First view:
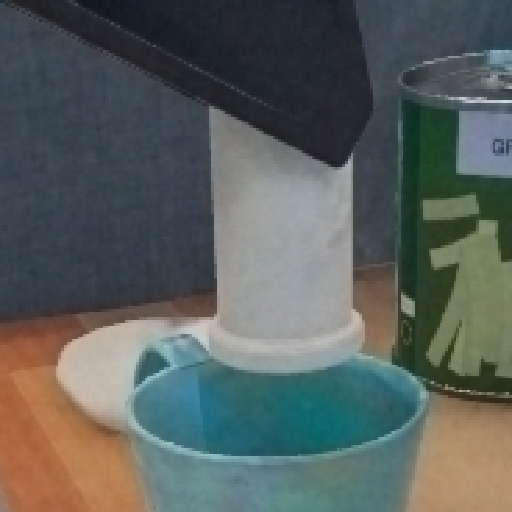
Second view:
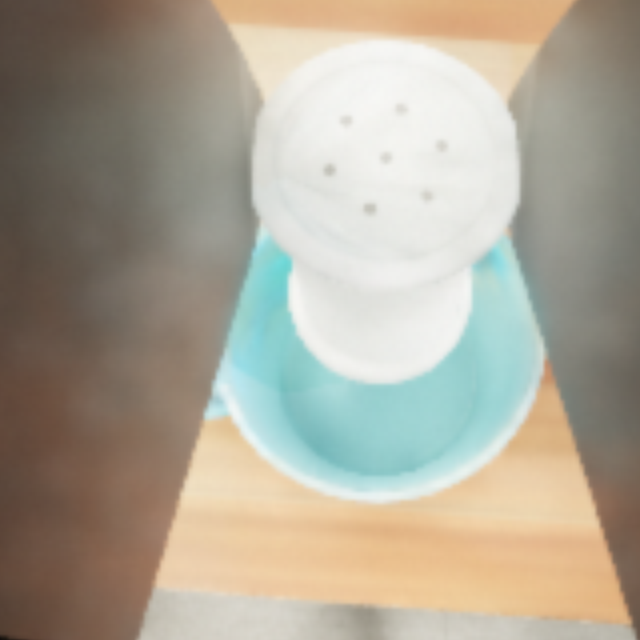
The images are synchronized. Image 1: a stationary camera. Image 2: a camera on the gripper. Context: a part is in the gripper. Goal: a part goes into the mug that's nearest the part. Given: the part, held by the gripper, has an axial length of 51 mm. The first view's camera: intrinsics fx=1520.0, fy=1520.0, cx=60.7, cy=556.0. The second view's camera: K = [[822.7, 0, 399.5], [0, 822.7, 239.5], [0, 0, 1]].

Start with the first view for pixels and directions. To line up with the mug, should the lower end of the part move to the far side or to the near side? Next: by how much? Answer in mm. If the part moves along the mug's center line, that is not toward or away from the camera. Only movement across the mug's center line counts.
near side, 1 mm
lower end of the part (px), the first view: x=285, y=346
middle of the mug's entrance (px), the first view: x=274, y=398
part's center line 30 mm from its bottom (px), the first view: x=282, y=192
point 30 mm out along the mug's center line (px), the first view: x=271, y=248
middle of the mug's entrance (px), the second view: x=379, y=326
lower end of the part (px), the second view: x=380, y=295
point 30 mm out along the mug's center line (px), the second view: x=377, y=268
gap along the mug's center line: 10 mm
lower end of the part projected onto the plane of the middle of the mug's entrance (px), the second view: x=380, y=313
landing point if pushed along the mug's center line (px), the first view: x=286, y=396
